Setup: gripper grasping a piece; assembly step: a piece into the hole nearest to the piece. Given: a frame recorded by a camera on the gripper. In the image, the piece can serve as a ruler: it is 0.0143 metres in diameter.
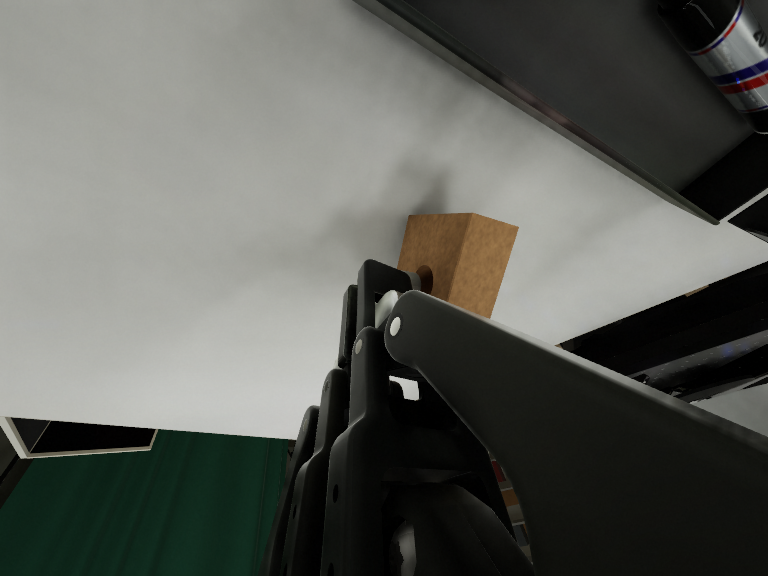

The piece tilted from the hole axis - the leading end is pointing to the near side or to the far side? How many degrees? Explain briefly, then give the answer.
If it were straight, the piece would be seen about 61° from end-on
It's seen about 49° from end-on
Its tail end leans 61 - 49 = 12° to the near side, so its leading end points to the far side
Final answer: Far side, 12 deg

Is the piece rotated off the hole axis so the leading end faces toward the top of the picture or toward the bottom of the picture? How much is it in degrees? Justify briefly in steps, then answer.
Leading end at [411, 286]
10 mm back along its center line: [396, 284]
If it were straight, that would be at [393, 283]
The difference has a component of 0.1 px toward the bottom of the picture
At about 2.05 px/mm, that's 0.1 / 2.05 = 0.0 mm
Its tail end leans asin(0.0 / 10) = 0° that way
Final answer: 0 deg

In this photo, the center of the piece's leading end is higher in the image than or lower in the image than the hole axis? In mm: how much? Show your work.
Leading end at [411, 286], hole at [421, 284]
Gap along the axis ≈ 3.7 mm
Pushed straight in, it lands at [417, 287]
Its miss has a component of 3.5 px toward the bottom of the picture
Scale that way ≈ 1.98 px/mm
Offset = 3.5 / 1.98 = 1.8 mm
Final answer: Lower, 1.8 mm

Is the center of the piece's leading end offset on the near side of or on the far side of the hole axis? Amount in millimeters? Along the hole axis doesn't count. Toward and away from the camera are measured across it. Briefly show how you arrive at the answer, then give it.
Leading end at [411, 286], hole at [421, 284]
Gap along the axis ≈ 3.7 mm
Pushed straight in, it lands at [417, 287]
Its miss has a component of 3.5 px to the far side
Scale that way ≈ 1.02 px/mm
Offset = 3.5 / 1.02 = 3.4 mm
Final answer: Far side, 3.4 mm

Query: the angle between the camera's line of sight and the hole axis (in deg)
59 deg

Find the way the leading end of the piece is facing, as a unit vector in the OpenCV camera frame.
[0.82, 0.09, 0.57]
